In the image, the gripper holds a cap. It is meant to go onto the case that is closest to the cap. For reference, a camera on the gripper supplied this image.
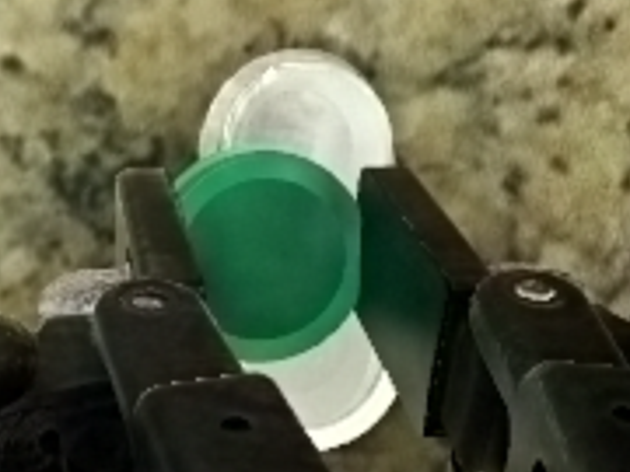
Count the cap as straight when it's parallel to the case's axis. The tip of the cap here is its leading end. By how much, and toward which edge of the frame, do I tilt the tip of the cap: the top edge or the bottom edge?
5.4° toward the bottom edge
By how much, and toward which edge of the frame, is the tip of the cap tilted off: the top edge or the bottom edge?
5.4° toward the top edge
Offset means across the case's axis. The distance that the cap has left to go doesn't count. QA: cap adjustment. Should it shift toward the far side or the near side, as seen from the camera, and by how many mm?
Far side, 7.8 mm
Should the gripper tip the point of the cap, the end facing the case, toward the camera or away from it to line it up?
Toward the camera
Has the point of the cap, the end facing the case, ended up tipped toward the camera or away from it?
Away from it
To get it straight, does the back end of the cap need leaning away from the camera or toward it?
Away from the camera
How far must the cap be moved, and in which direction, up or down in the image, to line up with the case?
16.8 mm up
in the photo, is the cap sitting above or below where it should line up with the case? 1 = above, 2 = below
2
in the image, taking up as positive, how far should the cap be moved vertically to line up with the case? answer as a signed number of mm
+16.8 mm
